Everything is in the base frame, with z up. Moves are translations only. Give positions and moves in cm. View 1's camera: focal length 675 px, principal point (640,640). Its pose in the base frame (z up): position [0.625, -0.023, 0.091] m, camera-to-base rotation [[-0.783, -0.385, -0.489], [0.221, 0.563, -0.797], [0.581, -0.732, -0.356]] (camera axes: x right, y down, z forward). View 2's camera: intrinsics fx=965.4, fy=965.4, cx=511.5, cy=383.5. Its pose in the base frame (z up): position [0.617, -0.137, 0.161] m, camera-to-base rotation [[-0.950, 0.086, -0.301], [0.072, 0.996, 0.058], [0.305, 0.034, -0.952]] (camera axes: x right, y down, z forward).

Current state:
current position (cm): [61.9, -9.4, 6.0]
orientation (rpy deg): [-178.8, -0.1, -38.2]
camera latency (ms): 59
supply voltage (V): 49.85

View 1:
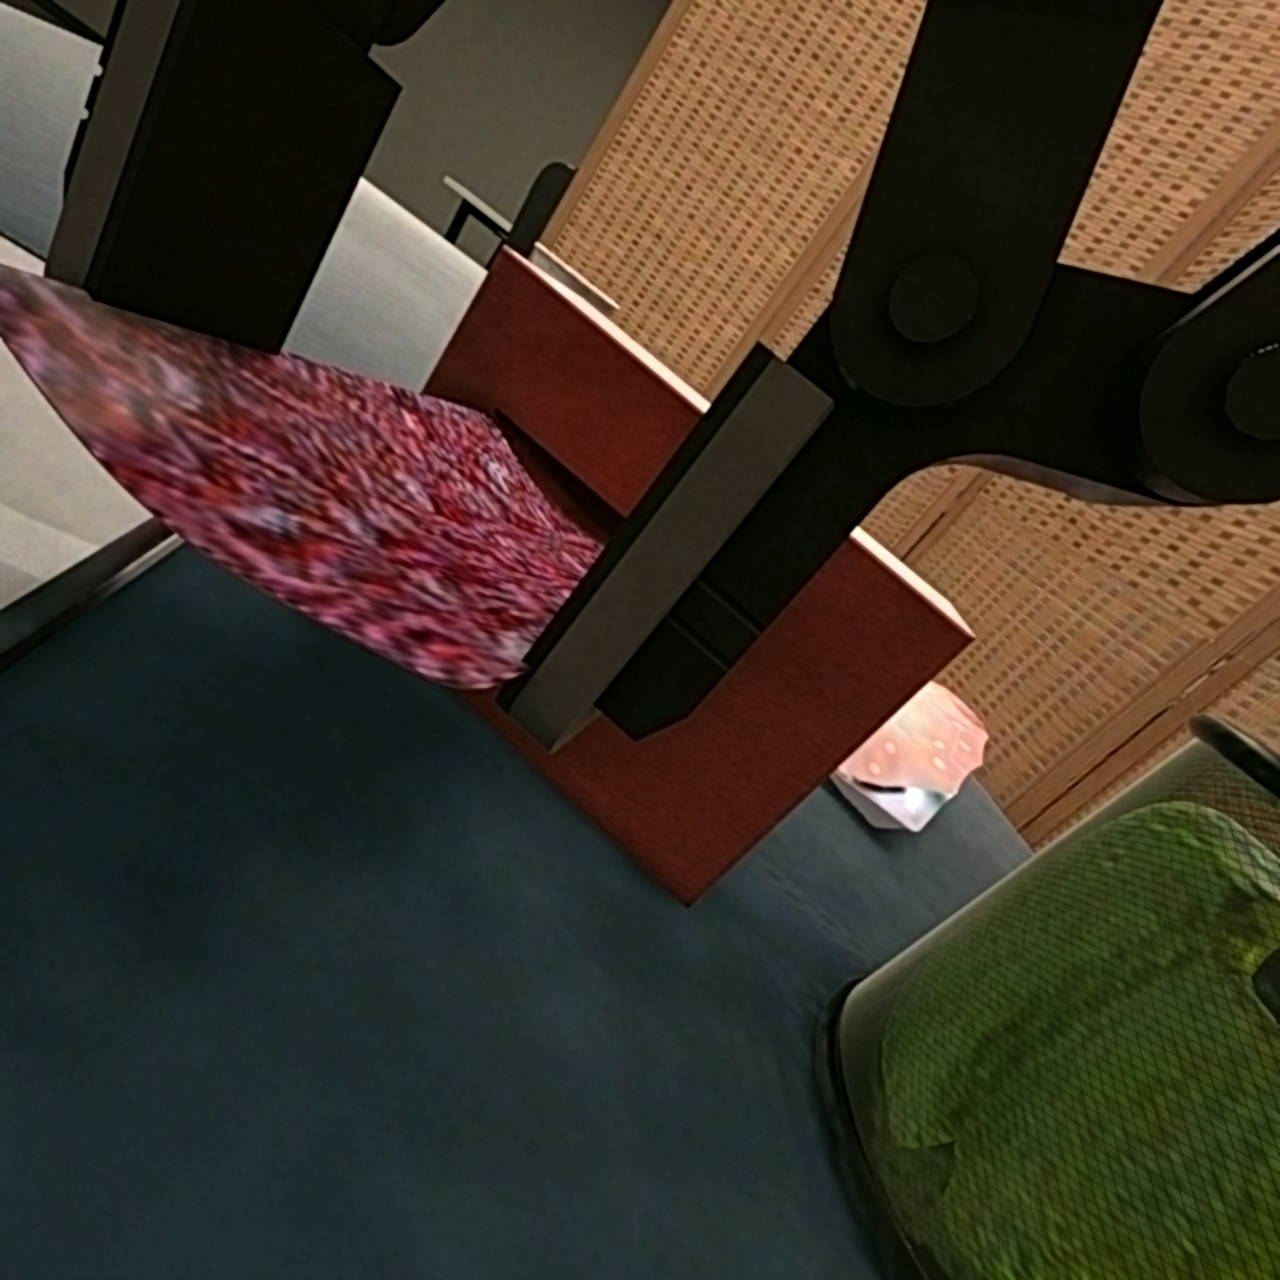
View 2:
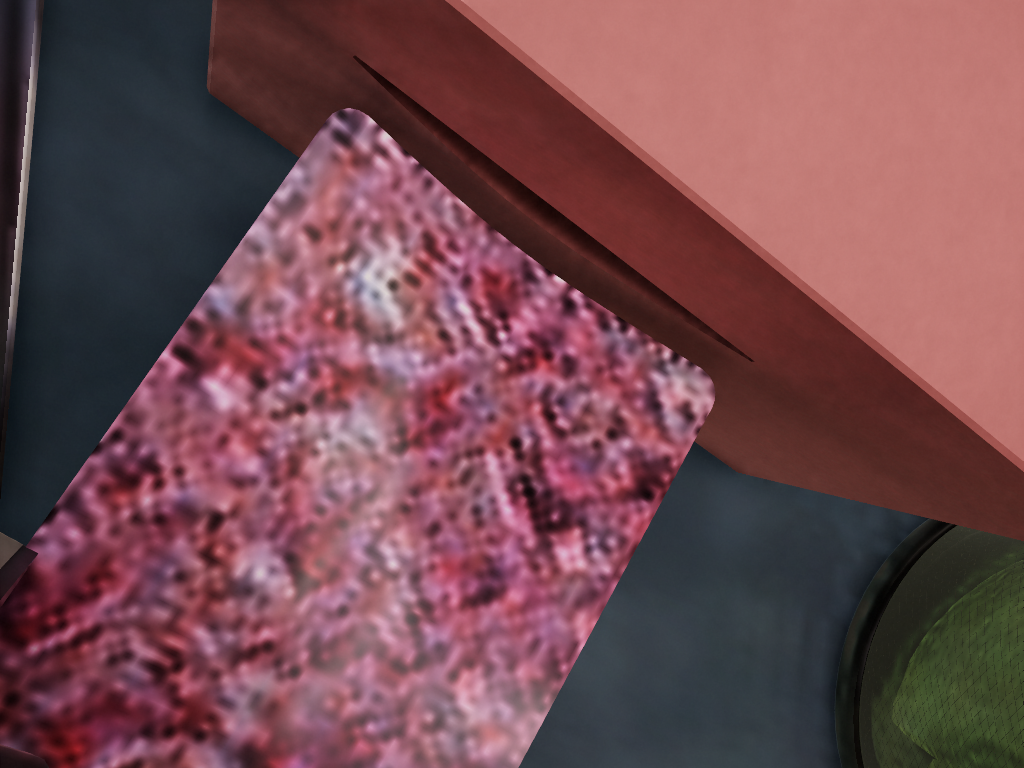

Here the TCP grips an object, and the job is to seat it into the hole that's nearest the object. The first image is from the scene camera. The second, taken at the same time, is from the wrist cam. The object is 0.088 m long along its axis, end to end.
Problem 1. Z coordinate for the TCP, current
6.0 cm
